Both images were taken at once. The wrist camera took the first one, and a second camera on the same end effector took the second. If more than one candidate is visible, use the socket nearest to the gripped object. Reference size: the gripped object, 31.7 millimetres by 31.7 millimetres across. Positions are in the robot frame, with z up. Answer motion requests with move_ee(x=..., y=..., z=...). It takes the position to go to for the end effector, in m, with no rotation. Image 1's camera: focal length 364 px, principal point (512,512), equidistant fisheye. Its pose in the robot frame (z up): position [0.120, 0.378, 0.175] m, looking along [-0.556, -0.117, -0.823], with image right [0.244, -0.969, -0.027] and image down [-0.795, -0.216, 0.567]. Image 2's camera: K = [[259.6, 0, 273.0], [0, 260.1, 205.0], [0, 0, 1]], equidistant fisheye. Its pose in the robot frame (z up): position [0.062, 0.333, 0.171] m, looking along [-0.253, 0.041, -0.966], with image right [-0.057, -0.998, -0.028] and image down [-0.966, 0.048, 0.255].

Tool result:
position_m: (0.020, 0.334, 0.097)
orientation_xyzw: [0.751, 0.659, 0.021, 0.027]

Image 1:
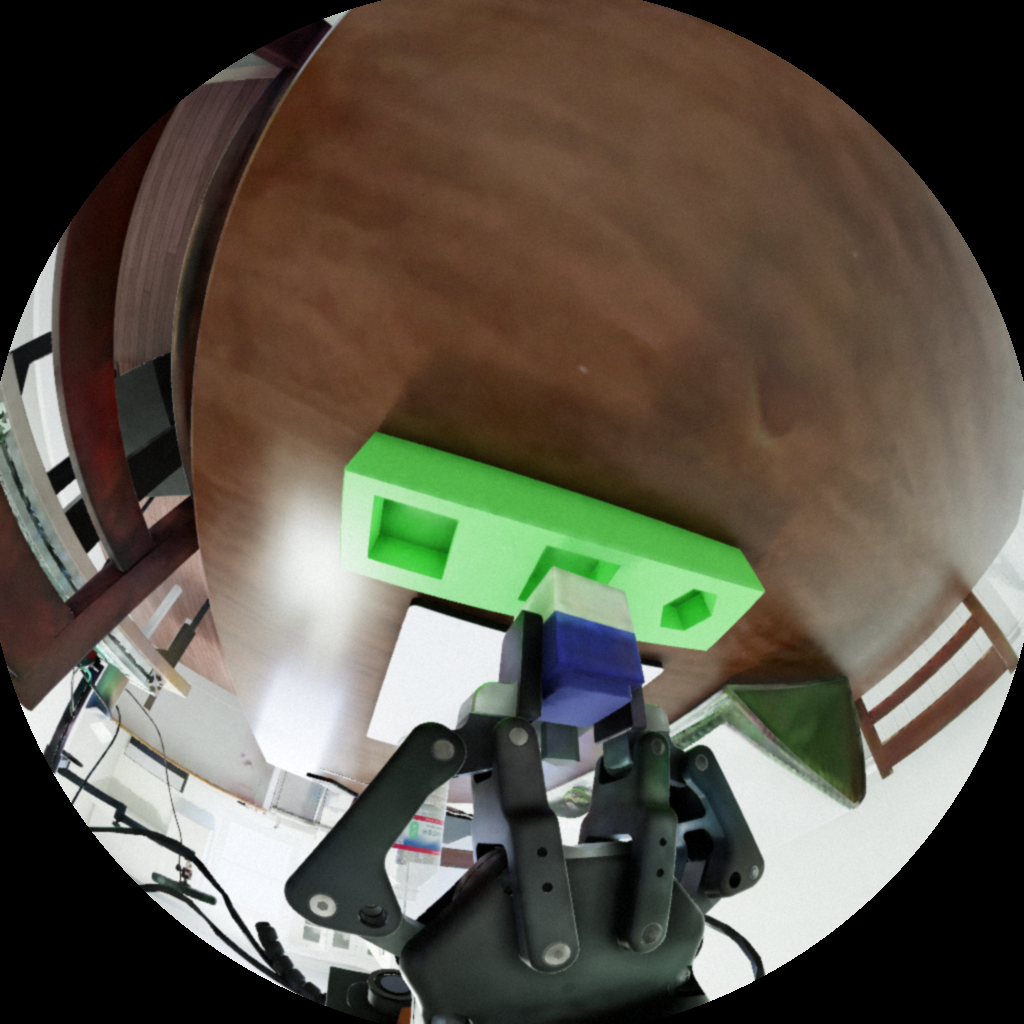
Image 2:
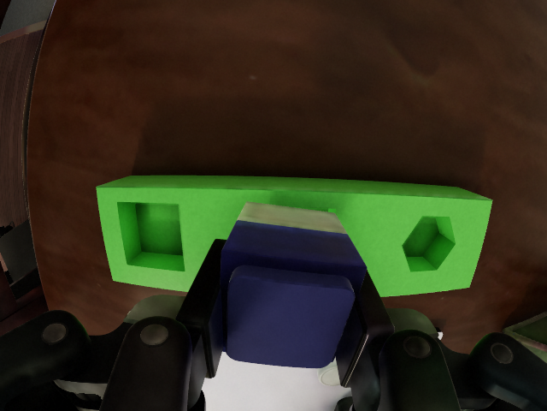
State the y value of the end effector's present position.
0.334
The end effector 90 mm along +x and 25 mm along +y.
move_ee(x=0.110, y=0.359, z=0.097)
